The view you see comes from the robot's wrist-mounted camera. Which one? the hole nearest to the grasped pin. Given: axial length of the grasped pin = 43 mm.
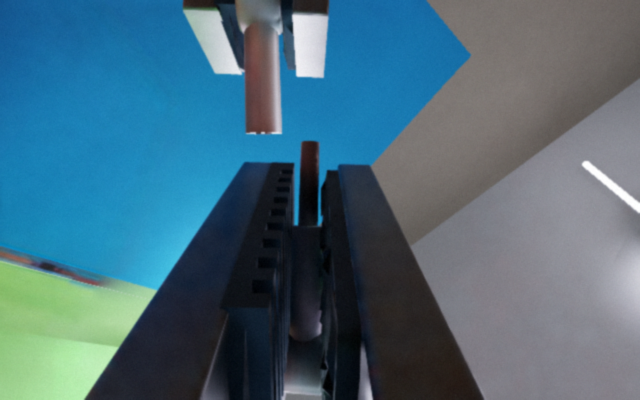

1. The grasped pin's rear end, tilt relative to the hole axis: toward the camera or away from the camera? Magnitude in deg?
toward, 6.4°
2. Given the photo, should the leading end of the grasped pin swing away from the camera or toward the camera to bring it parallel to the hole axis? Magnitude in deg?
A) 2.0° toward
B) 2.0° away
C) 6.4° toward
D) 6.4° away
C
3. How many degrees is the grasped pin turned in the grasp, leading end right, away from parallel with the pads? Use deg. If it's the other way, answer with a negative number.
0.4
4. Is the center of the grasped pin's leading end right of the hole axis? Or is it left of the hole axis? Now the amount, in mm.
right, 8 mm
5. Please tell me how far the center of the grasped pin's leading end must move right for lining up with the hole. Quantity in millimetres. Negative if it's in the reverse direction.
-8
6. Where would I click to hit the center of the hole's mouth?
(264, 132)
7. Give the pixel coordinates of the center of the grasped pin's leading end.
(310, 140)
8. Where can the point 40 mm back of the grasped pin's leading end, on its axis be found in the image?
(303, 373)
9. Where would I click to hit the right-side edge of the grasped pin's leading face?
(319, 141)
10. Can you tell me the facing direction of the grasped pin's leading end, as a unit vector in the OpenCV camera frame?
[0.03, -1.00, 0.03]
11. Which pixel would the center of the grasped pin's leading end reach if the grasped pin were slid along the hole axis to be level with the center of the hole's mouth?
(310, 133)
